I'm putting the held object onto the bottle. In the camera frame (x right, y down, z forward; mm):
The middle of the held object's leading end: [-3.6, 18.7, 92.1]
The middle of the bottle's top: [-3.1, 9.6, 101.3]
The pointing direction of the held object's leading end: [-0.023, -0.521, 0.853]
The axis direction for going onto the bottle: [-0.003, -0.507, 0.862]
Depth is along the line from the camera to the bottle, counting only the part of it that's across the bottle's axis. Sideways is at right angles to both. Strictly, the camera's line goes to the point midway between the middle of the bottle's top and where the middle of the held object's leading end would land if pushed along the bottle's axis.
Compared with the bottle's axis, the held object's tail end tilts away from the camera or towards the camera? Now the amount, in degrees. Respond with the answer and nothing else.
away, 1°

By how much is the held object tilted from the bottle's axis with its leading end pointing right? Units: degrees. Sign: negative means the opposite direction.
-1

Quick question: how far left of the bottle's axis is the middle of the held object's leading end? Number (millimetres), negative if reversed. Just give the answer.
0

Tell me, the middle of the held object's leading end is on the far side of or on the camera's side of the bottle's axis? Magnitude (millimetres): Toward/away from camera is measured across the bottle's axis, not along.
far side, 3 mm
